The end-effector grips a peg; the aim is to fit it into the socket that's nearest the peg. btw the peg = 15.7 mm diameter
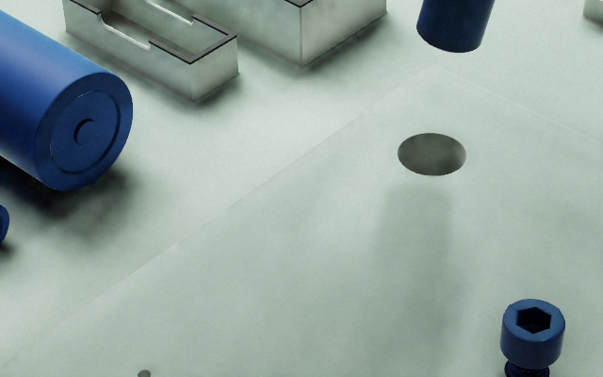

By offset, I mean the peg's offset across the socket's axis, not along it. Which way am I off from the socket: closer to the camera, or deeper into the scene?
Deeper into the scene.
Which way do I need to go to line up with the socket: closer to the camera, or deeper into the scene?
Closer to the camera.
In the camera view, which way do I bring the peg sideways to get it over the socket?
To the left
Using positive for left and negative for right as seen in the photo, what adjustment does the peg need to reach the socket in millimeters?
+2 mm
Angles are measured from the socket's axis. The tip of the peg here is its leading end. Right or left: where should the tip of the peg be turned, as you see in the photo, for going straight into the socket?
right
